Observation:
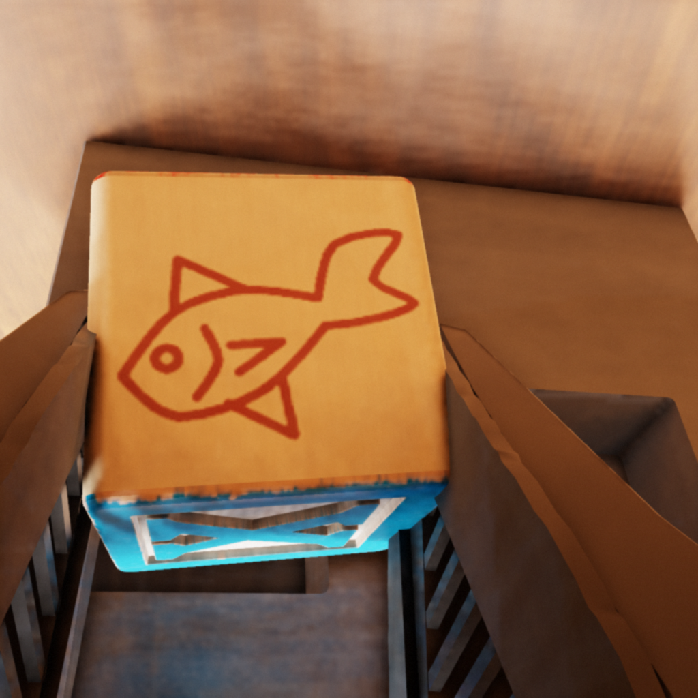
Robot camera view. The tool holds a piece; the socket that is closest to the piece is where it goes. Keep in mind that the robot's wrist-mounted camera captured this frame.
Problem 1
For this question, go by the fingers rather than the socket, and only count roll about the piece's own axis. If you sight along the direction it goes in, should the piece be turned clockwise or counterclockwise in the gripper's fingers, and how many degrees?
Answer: Clockwise, 7 degrees

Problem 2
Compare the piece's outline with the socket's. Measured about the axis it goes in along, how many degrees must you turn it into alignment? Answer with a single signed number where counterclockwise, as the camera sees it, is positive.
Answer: -5 degrees

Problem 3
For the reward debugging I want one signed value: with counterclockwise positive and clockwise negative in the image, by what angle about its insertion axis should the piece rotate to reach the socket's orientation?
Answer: -5°

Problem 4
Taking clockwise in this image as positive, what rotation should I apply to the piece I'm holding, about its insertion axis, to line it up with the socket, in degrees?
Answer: +5°

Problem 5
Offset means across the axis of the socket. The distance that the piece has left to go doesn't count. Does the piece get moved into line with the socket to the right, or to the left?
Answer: left

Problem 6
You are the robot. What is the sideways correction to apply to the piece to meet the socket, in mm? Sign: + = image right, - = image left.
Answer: -5.2 mm

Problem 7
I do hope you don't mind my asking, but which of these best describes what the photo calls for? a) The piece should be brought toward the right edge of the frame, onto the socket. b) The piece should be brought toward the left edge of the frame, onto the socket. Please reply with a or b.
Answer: b

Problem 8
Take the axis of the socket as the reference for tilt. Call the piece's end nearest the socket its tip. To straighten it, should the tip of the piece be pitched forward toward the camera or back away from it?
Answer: The tip should be pitched forward toward the camera.
